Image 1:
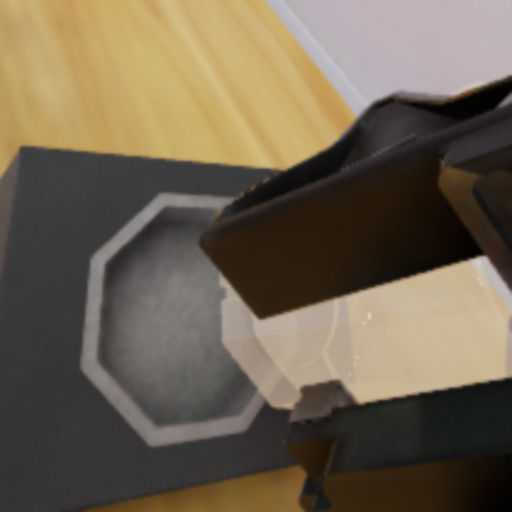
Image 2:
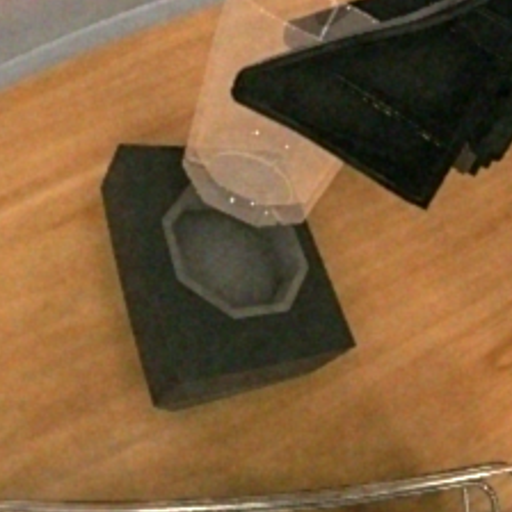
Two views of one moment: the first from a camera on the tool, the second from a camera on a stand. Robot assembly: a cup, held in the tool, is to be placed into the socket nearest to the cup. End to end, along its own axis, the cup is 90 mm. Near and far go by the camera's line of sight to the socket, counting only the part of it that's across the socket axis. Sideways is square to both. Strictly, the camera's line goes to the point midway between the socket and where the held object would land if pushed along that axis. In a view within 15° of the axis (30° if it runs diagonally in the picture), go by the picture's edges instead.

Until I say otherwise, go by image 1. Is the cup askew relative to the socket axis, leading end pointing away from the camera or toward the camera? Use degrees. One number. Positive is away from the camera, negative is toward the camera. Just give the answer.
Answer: -16
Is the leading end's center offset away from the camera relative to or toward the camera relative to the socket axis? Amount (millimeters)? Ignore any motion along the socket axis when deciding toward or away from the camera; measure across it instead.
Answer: 20.3 mm away
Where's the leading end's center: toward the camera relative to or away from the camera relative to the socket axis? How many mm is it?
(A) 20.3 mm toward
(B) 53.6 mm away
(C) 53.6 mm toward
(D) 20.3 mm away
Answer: D
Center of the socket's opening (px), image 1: [201, 306]
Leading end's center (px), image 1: [290, 293]
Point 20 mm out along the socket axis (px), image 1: [226, 297]
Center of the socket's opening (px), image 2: [238, 244]
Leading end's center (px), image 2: [249, 182]
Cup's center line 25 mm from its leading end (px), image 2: [267, 140]
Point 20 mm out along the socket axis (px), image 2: [256, 224]
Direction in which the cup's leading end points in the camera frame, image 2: [-0.43, 0.70, 0.57]
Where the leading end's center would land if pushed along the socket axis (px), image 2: [227, 209]
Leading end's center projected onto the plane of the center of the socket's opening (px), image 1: [255, 304]
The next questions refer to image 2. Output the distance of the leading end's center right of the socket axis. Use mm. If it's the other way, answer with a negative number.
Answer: -16.0
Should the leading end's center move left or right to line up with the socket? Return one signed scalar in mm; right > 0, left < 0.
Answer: 16.0
